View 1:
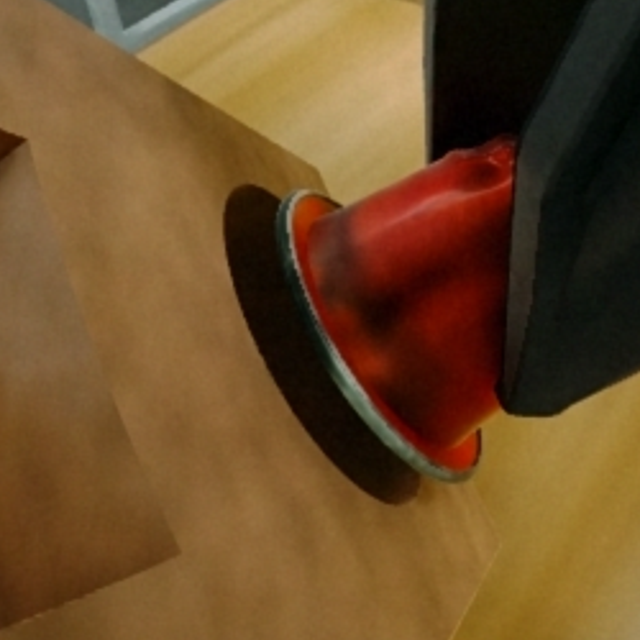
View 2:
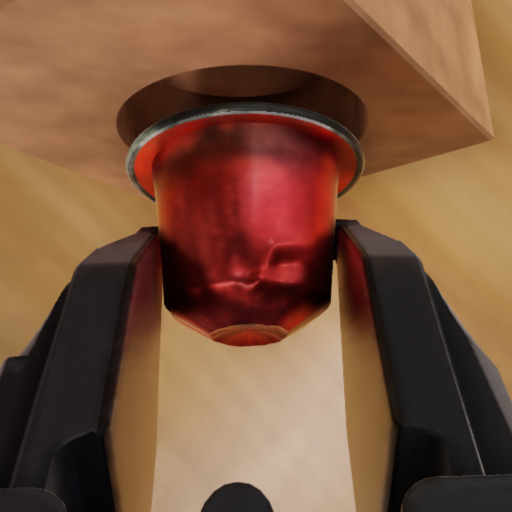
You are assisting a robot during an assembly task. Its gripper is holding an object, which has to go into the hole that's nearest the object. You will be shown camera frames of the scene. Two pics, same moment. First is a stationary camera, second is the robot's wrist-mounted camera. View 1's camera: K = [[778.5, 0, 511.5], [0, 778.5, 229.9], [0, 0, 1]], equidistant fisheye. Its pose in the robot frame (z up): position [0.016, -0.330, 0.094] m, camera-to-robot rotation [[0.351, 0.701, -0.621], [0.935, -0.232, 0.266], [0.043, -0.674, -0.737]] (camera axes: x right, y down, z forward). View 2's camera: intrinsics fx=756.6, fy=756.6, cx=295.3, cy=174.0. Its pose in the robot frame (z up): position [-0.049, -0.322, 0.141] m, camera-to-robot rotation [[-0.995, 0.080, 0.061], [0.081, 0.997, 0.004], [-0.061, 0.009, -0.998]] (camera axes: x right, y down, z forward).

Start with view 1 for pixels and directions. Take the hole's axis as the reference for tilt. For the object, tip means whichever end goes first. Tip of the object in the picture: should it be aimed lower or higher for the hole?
higher
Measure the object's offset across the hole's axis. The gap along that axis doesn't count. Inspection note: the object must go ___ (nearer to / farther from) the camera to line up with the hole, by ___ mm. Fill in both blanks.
Nearer to, 2.5 mm
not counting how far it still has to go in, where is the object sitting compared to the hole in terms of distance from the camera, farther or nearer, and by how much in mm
farther, 2.5 mm
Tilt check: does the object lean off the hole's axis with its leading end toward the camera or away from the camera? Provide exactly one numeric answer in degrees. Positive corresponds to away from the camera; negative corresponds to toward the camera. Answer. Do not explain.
4
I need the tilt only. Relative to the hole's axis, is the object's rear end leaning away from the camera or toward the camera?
toward
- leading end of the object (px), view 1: (380, 336)
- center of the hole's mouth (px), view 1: (330, 340)
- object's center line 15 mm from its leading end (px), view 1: (493, 266)
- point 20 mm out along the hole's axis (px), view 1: (491, 254)
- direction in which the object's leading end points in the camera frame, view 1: [-0.84, 0.53, 0.11]
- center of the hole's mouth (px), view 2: (243, 129)
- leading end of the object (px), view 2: (246, 164)
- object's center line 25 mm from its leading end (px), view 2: (249, 318)
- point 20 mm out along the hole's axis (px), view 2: (247, 252)
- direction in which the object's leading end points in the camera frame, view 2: [-0.05, -0.88, 0.47]
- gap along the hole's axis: 4.6 mm
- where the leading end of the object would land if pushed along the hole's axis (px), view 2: (245, 138)
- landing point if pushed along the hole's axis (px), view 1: (345, 354)
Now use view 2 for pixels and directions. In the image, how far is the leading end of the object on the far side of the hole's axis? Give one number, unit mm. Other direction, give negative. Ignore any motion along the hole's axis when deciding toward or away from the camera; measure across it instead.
3.3
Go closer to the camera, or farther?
Closer.
